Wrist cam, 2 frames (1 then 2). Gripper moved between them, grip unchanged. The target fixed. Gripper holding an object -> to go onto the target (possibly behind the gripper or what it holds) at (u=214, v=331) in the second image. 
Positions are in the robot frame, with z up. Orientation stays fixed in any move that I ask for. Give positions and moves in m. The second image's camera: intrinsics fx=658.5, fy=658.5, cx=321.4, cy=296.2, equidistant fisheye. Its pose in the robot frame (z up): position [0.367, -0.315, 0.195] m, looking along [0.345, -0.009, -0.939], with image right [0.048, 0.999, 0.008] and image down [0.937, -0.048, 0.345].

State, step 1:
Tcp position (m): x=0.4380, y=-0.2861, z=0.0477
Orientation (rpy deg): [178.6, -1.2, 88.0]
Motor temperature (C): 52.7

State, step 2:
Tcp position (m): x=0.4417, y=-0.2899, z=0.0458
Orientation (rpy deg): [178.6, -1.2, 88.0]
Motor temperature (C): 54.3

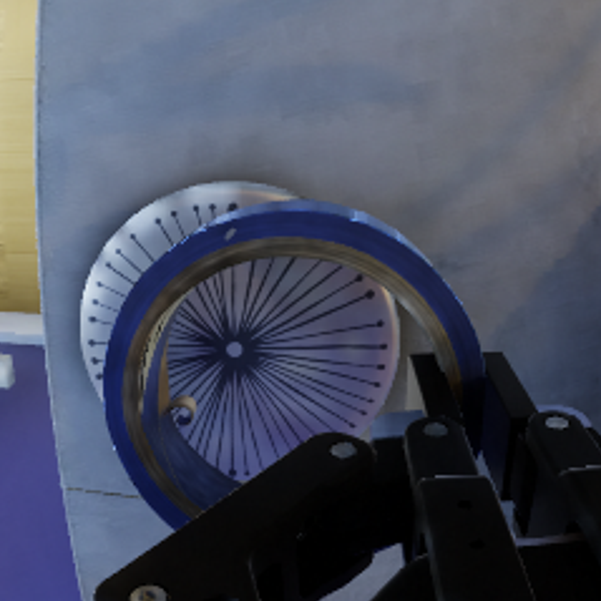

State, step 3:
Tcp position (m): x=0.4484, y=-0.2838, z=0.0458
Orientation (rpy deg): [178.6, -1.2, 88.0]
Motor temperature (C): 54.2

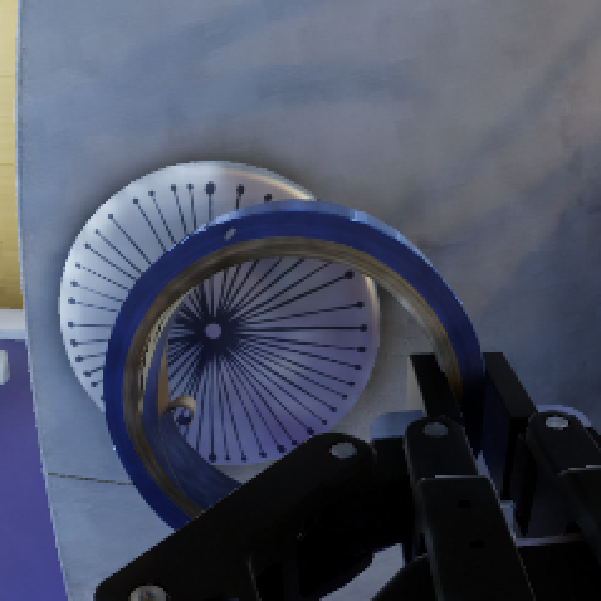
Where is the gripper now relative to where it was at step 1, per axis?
x=0.0104, y=0.0023, z=-0.0019

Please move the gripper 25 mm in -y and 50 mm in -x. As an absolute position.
x=0.3984, y=-0.3088, z=0.0458

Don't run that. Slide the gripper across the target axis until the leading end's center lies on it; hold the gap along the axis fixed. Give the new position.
x=0.4463, y=-0.3104, z=0.0458
